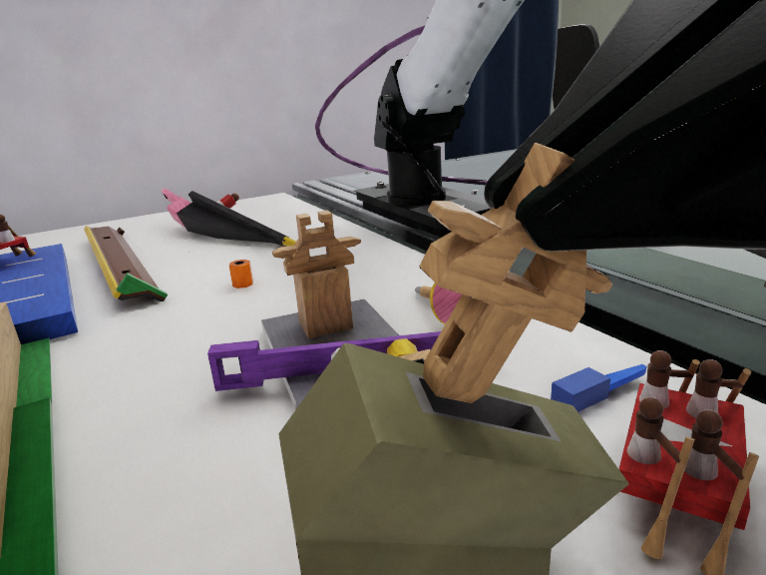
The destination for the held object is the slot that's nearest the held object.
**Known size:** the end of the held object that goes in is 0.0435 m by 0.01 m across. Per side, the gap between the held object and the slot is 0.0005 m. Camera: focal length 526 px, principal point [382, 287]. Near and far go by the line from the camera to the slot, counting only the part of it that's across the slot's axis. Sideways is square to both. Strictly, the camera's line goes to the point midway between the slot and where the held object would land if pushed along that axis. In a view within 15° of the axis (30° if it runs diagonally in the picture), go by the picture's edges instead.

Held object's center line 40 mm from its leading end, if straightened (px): [554, 268]
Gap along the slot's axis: 2.2 mm
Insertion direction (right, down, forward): [-0.54, 0.75, 0.40]
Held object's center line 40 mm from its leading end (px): [530, 249]
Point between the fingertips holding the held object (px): [528, 252]
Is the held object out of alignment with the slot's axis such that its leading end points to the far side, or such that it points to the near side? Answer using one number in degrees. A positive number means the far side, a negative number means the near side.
-5
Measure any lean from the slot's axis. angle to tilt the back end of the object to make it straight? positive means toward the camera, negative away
+5°
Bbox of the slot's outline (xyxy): [418, 377, 551, 437]
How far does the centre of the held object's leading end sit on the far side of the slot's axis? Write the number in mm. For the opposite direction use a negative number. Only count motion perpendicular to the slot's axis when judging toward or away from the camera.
-13.1
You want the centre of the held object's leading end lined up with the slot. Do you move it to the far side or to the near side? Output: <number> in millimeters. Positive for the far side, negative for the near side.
+13.1
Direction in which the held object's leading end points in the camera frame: [-0.44, 0.86, 0.27]
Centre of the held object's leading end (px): [446, 391]
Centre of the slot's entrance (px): [488, 409]
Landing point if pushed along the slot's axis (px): [441, 397]
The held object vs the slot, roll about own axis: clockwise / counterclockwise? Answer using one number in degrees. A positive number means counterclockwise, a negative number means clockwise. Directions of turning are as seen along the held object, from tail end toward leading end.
-1
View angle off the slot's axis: 64 deg
